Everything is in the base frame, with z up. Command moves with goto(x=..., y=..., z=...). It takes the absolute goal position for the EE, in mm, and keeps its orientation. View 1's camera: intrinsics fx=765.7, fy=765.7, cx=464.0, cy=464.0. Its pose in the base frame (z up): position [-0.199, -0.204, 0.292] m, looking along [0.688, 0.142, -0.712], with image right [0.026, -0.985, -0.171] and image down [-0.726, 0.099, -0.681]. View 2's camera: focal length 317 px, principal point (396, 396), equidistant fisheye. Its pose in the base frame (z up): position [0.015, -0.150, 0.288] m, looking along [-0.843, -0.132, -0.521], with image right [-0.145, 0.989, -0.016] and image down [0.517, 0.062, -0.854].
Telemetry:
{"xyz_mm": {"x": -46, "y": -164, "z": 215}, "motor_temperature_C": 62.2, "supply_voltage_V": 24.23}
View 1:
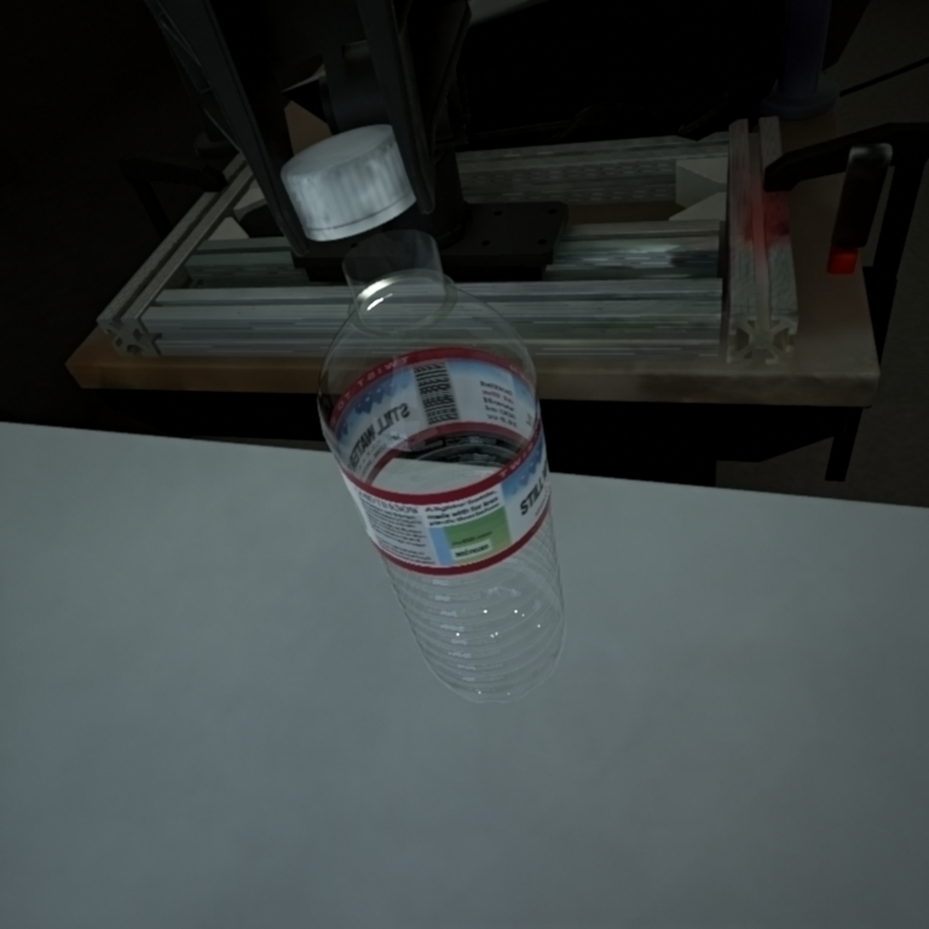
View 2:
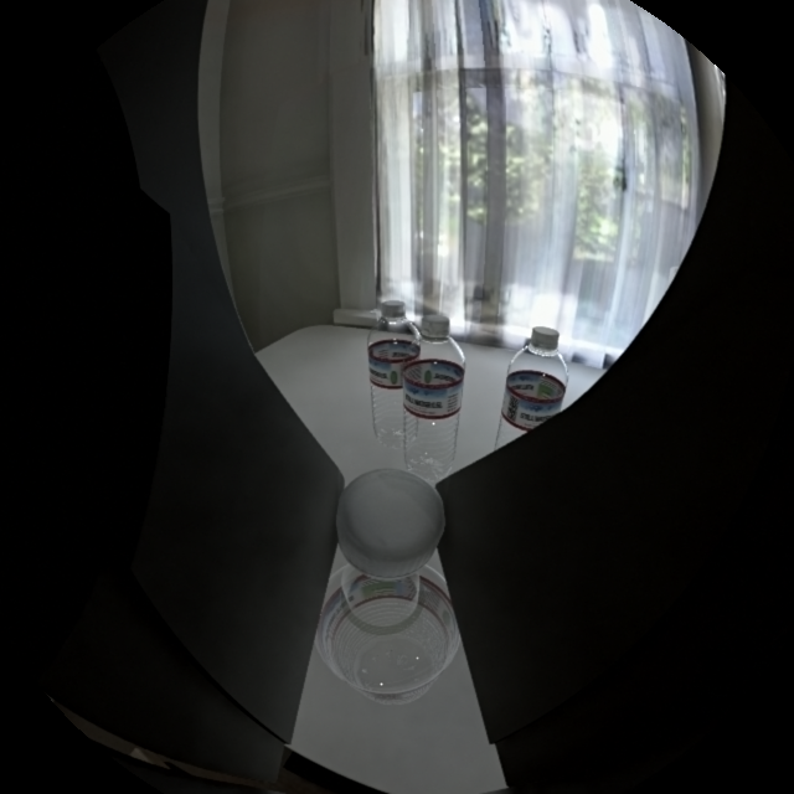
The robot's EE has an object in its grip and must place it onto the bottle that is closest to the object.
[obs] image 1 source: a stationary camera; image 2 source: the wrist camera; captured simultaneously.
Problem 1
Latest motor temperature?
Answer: 62.2 C
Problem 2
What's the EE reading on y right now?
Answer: -164
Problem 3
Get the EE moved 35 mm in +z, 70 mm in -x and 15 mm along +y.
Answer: goto(x=-116, y=-149, z=250)
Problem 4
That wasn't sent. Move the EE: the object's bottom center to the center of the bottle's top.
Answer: goto(x=-39, y=-166, z=185)
